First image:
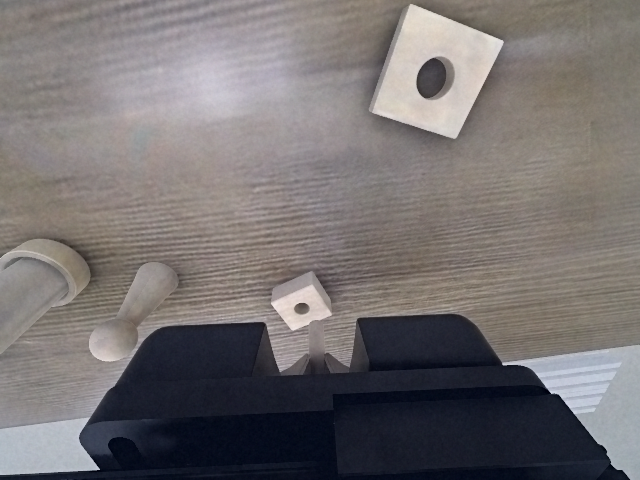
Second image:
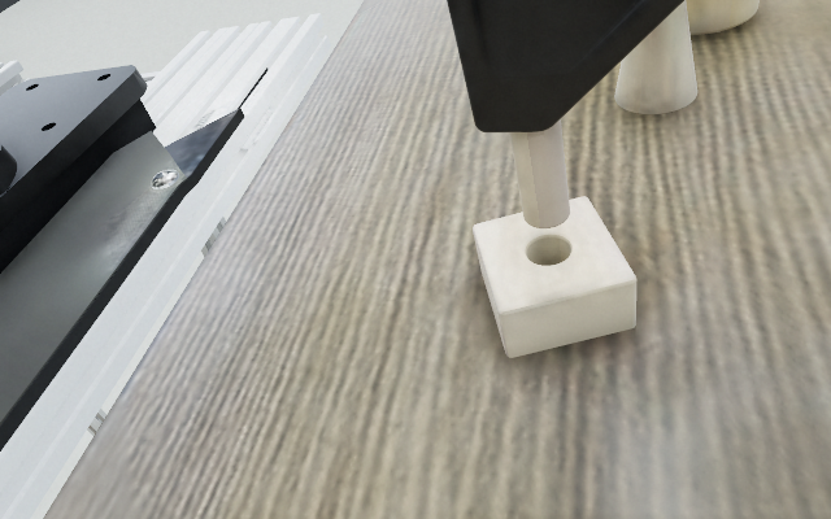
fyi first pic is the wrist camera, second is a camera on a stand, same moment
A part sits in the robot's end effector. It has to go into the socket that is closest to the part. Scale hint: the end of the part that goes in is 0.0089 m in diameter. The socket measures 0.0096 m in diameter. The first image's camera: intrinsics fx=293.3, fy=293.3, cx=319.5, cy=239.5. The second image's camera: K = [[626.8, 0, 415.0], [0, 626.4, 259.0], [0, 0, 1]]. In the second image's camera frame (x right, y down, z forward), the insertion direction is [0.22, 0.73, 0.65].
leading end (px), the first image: [316, 324]
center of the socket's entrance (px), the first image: [301, 309]
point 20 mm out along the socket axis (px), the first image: [301, 333]
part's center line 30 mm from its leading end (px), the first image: [317, 370]
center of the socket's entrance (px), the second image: [548, 248]
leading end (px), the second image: [546, 215]
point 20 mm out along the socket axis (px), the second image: [540, 174]
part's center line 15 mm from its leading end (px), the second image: [538, 148]
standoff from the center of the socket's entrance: 16.4 mm
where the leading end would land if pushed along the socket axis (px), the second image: [553, 276]
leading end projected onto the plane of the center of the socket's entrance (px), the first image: [315, 305]
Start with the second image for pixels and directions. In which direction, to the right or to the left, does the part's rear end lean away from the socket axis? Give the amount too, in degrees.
left, 1°
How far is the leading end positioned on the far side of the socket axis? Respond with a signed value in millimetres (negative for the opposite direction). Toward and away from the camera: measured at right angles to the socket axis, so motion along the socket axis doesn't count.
-8.8
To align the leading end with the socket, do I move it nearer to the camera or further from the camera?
further
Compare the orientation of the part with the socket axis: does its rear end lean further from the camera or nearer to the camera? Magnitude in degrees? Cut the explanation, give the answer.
further, 1°
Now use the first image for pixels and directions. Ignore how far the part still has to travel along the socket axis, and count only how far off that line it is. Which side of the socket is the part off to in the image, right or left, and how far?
Right, 8.4 mm
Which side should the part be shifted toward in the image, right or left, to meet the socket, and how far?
Left, 8.4 mm
